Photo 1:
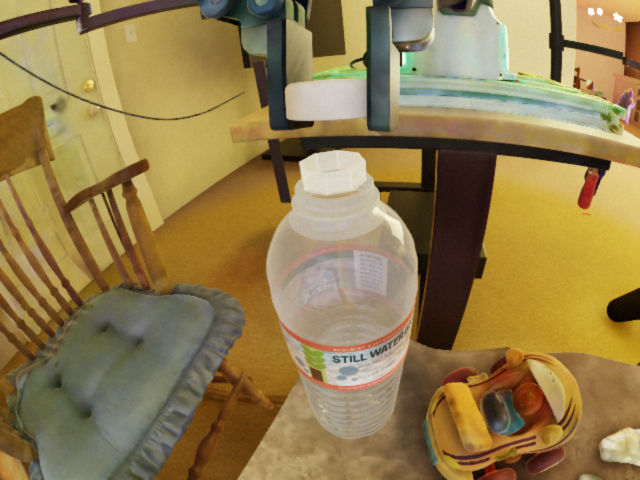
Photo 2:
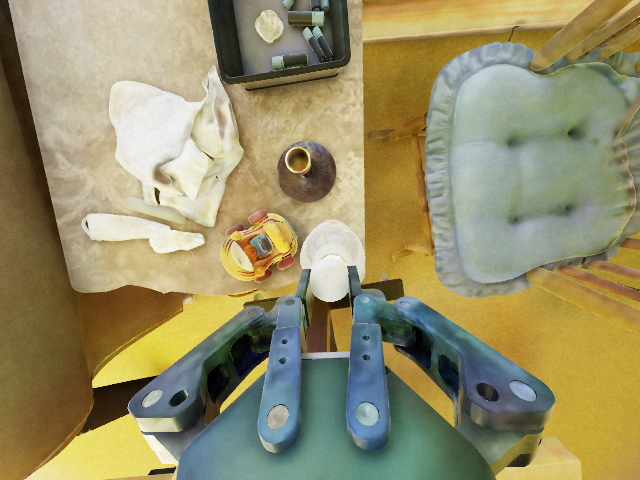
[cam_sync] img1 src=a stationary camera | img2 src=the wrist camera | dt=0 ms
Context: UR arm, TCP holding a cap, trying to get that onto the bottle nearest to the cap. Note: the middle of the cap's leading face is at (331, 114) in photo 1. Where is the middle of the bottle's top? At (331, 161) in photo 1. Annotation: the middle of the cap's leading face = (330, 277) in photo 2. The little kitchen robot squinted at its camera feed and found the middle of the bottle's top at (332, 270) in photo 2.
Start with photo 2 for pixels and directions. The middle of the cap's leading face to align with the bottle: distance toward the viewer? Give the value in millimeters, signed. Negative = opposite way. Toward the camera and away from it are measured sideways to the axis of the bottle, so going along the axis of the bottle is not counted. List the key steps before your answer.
Photo 2: leading end at (330, 277), bottle at (332, 270)
Photo 1: leading end at (331, 114), bottle at (331, 161)
Let g be the gap along the axis, d the offset away from photo 2's camera, and s the offset to the right in photo 2
s ≈ -1.7 mm
In photo 2 it looks 4.6 mm out along the axis: 0.28 g + 0.96 d + 0.02 s = 4.6
In photo 1 it looks 14.9 mm out along the axis: 0.94 g + 0.31 d + 0.16 s = 14.9
Solving: g = 16.1 mm, d = 0.1 mm
So: 0.1

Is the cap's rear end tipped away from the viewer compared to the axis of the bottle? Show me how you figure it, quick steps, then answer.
Leading end at (330, 277)
10 mm back along its center line: (329, 283)
If it were straight, that would be at (329, 282)
The difference has a component of 1.3 px away from the viewer
At about 1.45 px/mm, that's 1.3 / 1.45 = 0.9 mm
Its rear end leans asin(0.9 / 10) = 5° that way, so its leading end points toward the viewer
So: Yes

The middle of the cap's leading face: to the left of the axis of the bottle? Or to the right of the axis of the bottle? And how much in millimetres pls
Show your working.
Leading end at (330, 277), bottle at (332, 270)
Gap along the axis ≈ 16.2 mm
Pushed straight on, it lands at (330, 270)
Its miss has a component of 2.2 px to the left
Scale that way ≈ 1.29 px/mm
Offset = 2.2 / 1.29 = 1.7 mm
So: Left, 1.7 mm
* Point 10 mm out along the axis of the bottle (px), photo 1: (328, 132)
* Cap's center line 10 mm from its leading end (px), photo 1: (329, 83)
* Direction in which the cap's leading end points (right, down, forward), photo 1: [0.07, 0.86, 0.51]
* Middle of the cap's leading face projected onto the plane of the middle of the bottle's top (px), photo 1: (336, 161)

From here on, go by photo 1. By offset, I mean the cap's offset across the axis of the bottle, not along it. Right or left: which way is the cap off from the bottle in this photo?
It's off to the right.

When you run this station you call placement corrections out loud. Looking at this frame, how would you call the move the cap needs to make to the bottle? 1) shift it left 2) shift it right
1
